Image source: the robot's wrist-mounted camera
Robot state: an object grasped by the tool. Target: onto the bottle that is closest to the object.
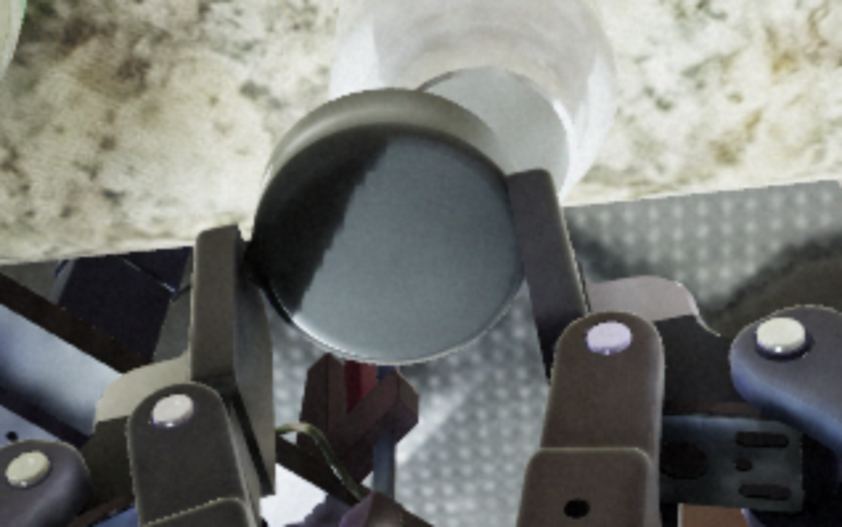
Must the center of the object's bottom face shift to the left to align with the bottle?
No
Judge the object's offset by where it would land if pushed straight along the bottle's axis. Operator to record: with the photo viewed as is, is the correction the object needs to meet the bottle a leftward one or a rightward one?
Rightward
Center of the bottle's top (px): (478, 159)
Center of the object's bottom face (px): (390, 208)
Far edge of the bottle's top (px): (478, 245)
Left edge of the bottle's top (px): (378, 161)
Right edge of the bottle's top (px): (578, 156)
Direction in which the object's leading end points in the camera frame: [0.03, -0.51, 0.86]
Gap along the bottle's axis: 1.4 cm
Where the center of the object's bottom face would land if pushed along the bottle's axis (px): (392, 166)
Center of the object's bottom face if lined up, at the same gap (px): (481, 200)
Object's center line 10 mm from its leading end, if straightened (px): (389, 241)
